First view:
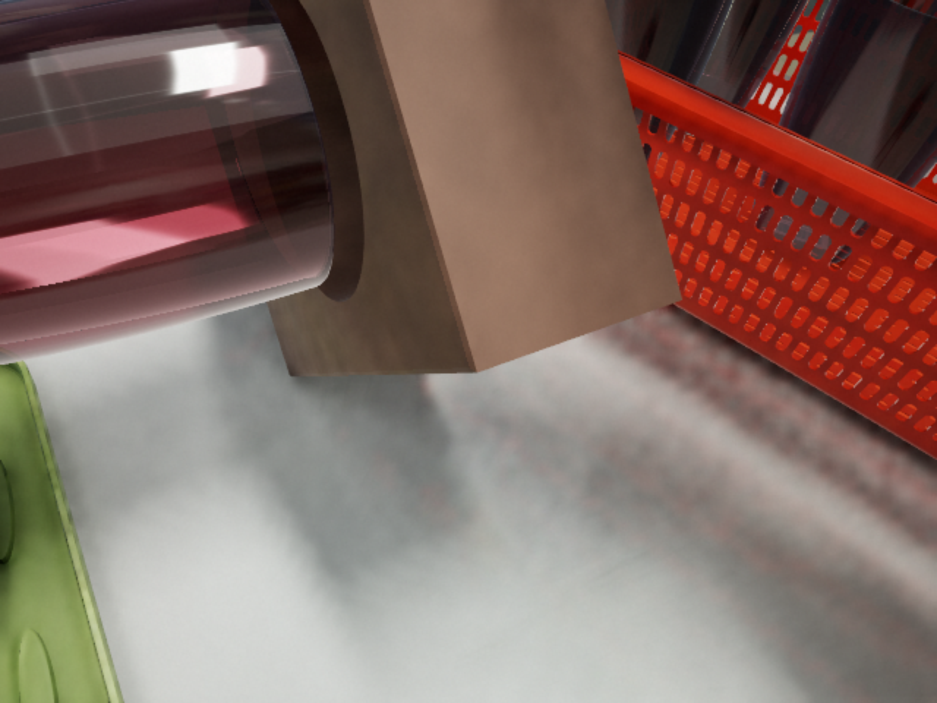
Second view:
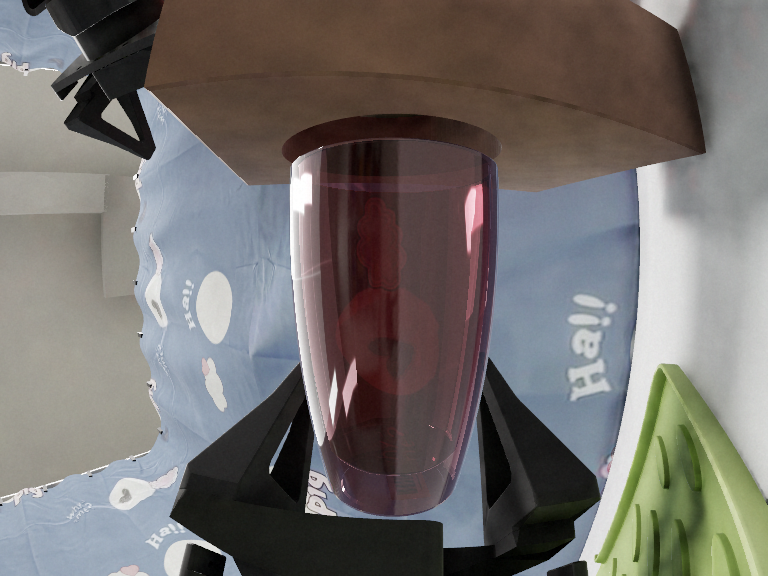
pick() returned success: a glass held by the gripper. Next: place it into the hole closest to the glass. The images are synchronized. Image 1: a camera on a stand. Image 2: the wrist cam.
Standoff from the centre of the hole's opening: 6.1 mm
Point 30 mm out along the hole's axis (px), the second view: (393, 235)
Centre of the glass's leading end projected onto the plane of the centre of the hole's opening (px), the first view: (292, 136)
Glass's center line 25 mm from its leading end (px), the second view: (394, 239)
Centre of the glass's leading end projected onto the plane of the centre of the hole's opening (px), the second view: (393, 157)
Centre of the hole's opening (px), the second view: (391, 153)
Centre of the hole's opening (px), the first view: (299, 152)
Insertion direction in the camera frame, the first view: [0.86, -0.29, 0.42]
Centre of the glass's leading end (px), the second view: (394, 172)
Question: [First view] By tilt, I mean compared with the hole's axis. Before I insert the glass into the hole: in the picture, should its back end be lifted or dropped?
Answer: Lifted
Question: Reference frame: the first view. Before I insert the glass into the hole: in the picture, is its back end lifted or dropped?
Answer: Dropped
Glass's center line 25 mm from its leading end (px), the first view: (167, 161)
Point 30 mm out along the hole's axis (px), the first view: (177, 174)
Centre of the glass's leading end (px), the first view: (269, 140)
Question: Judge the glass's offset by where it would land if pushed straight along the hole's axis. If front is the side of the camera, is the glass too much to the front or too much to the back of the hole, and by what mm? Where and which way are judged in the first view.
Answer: Too much to the back, 2.7 mm.
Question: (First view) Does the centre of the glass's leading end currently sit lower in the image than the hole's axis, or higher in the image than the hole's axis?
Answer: Higher
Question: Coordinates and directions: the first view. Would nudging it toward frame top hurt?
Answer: Yes
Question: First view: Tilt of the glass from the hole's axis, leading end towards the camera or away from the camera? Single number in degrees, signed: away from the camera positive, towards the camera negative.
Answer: 2
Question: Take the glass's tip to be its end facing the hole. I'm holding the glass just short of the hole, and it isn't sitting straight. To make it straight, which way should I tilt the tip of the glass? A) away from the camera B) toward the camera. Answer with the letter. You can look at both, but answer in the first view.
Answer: B
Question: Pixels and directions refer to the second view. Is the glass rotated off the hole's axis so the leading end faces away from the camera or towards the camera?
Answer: Away
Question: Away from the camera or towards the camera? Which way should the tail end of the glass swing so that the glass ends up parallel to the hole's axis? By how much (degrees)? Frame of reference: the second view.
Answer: 2° away
